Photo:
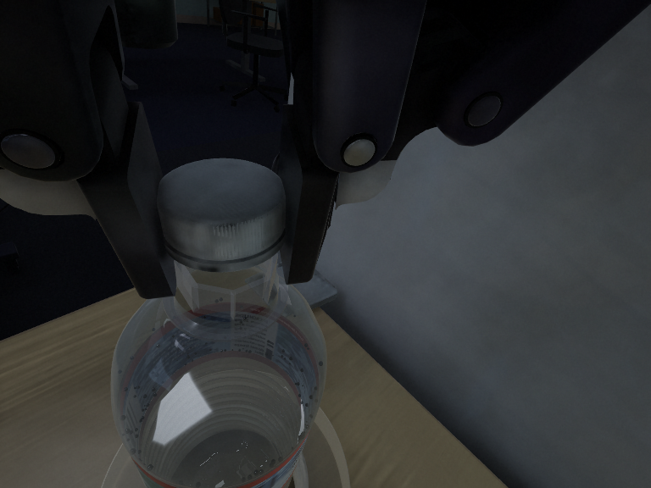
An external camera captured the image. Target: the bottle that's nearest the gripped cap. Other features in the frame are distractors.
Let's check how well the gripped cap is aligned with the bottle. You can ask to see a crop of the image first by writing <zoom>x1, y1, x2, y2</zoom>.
<zoom>170, 160, 350, 340</zoom>
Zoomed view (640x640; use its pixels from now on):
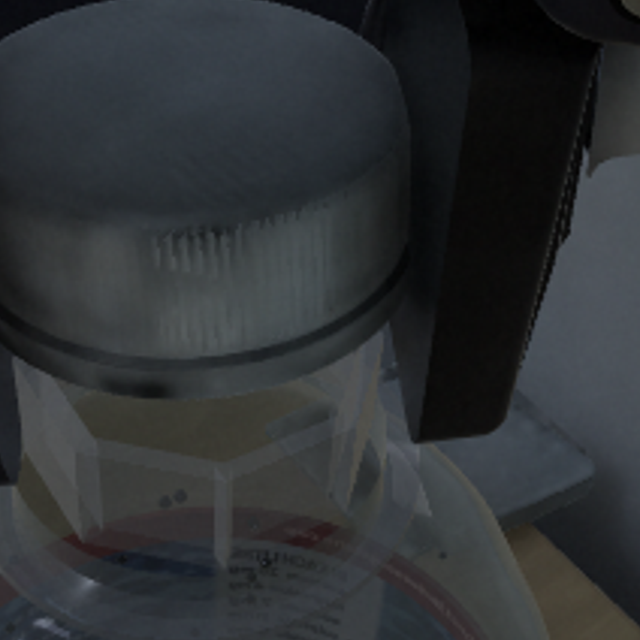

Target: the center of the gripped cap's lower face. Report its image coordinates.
(202, 249)

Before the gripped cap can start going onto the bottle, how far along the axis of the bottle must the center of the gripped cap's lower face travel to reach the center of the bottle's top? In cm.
0.4 cm

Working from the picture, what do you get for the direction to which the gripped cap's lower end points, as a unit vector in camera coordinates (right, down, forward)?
[-0.11, 0.76, 0.64]

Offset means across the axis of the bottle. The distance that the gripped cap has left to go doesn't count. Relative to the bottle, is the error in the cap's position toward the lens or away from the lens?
Away from the lens

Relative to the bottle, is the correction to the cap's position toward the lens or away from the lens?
Toward the lens

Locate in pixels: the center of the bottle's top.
(207, 346)

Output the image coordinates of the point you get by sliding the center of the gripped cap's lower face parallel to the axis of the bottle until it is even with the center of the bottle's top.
(201, 292)

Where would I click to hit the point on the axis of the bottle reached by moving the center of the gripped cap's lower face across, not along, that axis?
(208, 302)

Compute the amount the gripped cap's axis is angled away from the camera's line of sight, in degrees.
52 deg

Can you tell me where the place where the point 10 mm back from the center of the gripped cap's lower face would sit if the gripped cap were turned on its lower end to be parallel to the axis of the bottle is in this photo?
(202, 122)

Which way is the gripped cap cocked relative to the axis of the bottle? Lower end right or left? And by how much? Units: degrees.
right, 4 deg

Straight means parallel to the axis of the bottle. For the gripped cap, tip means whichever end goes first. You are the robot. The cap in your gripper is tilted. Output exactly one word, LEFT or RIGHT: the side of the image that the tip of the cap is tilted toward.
RIGHT

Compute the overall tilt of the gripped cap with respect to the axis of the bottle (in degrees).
4 deg
